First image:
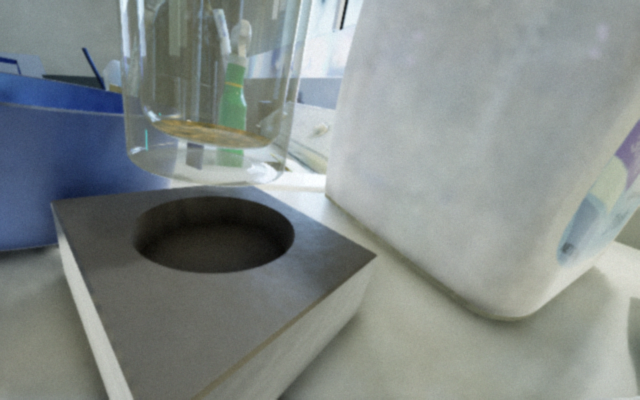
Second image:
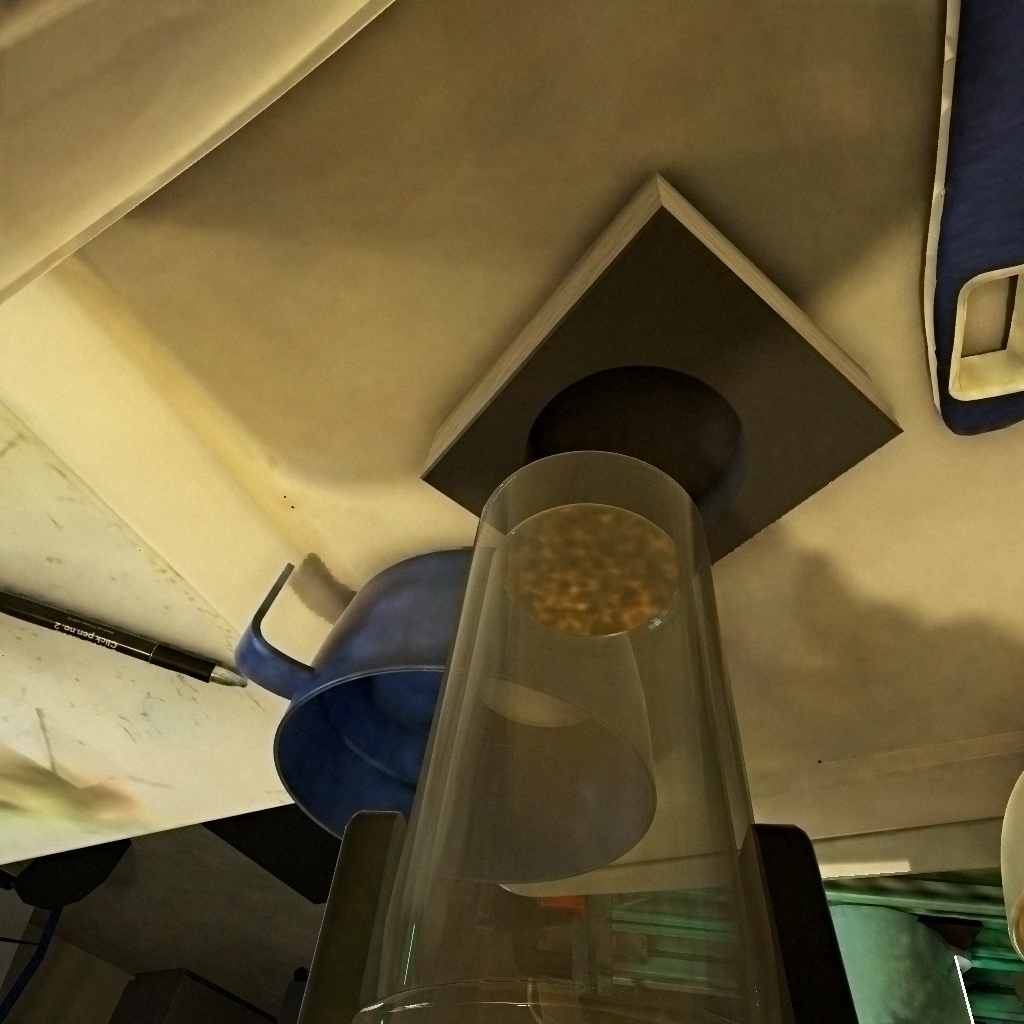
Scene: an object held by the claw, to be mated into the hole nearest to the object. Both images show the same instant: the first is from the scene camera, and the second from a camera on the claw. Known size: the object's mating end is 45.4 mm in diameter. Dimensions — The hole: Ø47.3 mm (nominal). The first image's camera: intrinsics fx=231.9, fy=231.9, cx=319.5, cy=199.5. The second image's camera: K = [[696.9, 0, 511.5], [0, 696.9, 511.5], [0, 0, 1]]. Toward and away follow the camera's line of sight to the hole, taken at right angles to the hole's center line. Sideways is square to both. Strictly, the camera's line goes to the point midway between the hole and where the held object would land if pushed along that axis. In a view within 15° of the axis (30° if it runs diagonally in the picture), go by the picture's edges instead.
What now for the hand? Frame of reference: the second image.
Move the object 9.1 mm to the right and 6.4 mm nearer to the camera. Then slide it straight in.
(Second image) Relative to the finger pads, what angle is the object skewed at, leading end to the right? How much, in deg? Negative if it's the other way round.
+2
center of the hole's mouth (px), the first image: [223, 224]
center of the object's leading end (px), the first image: [215, 163]
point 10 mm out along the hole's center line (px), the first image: [225, 196]
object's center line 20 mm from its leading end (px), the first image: [219, 100]
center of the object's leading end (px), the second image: [589, 539]
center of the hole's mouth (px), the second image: [633, 466]
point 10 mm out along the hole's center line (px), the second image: [634, 494]
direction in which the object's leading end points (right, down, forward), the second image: [0.11, -0.61, 0.78]
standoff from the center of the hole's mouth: 17.1 mm
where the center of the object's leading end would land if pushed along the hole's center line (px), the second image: [591, 490]
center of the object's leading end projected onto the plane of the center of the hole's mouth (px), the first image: [212, 210]
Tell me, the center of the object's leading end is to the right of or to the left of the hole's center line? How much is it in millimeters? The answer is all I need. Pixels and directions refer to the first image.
3.6 mm left
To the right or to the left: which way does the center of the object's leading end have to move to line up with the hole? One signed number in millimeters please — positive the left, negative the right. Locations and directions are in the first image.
-3.6
